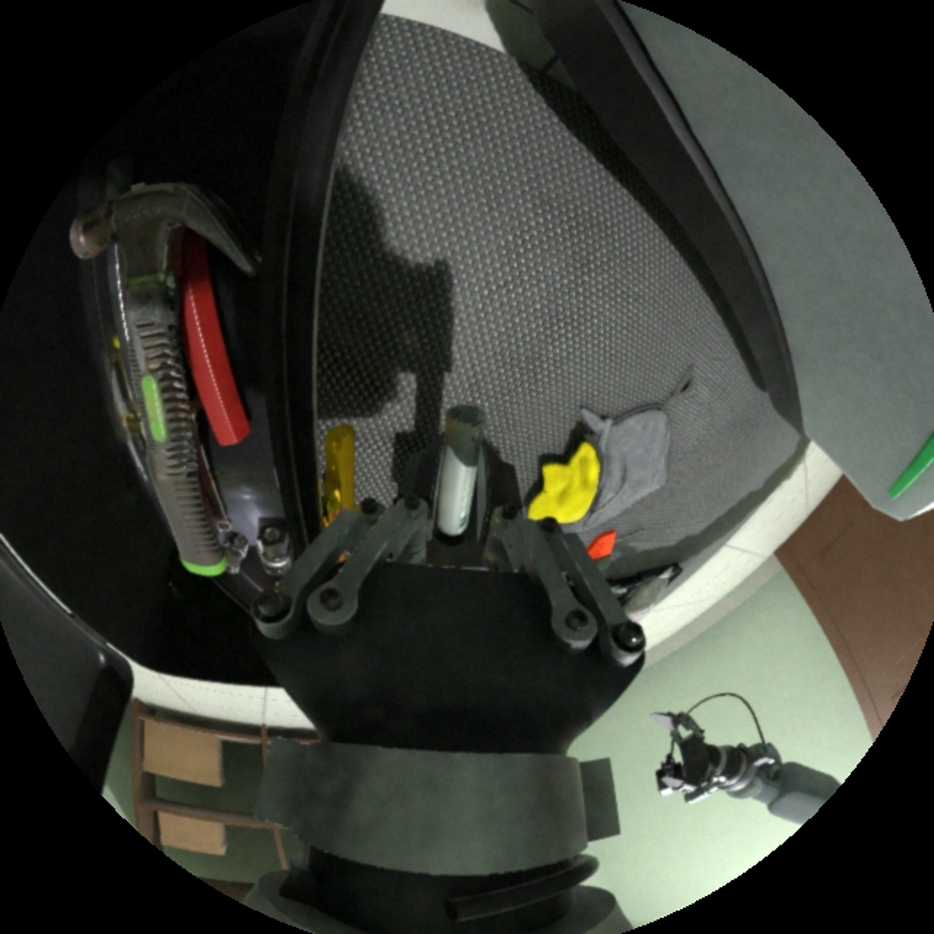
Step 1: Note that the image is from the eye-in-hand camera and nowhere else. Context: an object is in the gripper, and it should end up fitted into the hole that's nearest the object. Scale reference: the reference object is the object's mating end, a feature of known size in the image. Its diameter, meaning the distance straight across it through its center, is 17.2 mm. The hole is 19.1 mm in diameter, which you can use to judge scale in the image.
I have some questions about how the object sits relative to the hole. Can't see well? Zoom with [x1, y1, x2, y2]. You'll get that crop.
[390, 420, 560, 590]
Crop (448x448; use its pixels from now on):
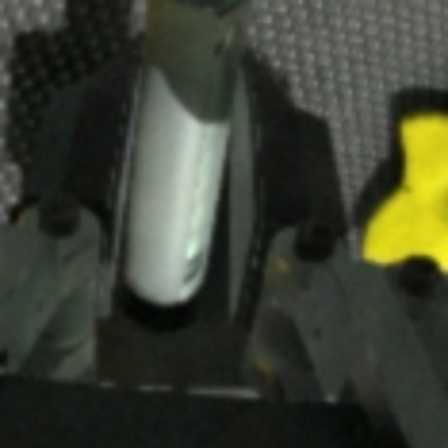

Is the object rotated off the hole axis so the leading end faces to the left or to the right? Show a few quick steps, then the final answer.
Leading end at [163, 274]
50 mm back along its center line: [187, 90]
If it were straight, that would be at [211, 95]
The difference has a component of 24.9 px to the left
At about 5.5 px/mm, that's 24.9 / 5.5 = 4.5 mm
Its back end leans asin(4.5 / 50) = 5° that way, so its leading end points to the right
So: right

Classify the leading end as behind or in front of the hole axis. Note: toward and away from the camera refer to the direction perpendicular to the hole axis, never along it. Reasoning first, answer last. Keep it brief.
Leading end at [163, 274], hole at [160, 296]
Gap along the axis ≈ 1.6 mm
Pushed straight in, it lands at [162, 279]
Its miss has a component of 17.2 px away from the viewer
Scale that way ≈ 3.47 px/mm
Offset = 17.2 / 3.47 = 5.0 mm
So: behind

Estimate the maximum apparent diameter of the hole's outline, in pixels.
88

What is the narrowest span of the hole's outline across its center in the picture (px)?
67

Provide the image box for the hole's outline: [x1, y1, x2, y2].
[116, 263, 203, 332]

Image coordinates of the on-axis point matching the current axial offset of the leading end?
[161, 292]
